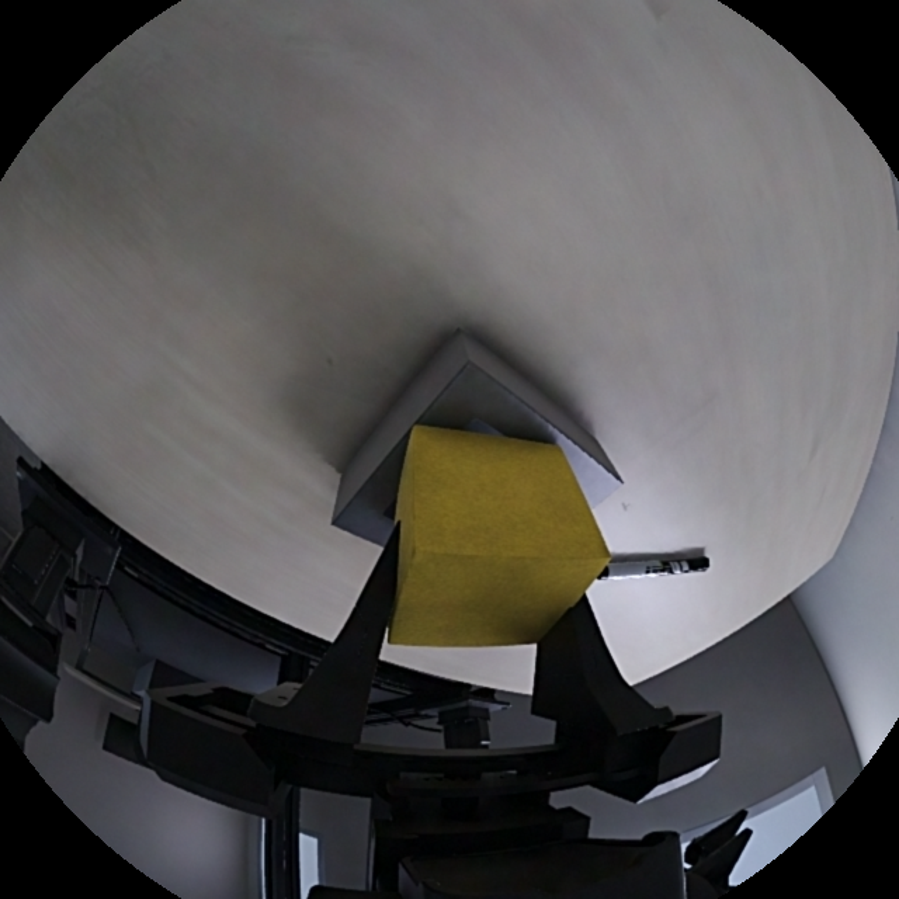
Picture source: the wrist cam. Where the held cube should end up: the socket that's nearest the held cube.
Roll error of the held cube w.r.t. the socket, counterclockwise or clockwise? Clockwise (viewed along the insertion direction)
Counterclockwise
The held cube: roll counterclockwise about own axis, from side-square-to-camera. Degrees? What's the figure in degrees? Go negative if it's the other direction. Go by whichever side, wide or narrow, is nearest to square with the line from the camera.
-21
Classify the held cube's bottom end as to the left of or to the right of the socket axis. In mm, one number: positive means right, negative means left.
-3.6
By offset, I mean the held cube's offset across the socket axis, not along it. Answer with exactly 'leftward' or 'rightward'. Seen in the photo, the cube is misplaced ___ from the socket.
leftward
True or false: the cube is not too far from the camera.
True
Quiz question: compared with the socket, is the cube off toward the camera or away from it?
Toward it
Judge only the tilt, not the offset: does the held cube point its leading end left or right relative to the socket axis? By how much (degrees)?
1° right
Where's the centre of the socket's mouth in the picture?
(481, 502)
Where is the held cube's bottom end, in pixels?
(471, 491)
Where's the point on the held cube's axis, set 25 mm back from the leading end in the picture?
(478, 535)
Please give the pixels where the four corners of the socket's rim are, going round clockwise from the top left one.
(474, 414), (580, 487), (486, 560), (379, 514)
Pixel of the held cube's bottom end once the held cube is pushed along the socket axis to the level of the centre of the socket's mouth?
(471, 489)
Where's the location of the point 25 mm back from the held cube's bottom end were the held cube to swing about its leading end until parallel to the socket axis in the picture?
(479, 535)
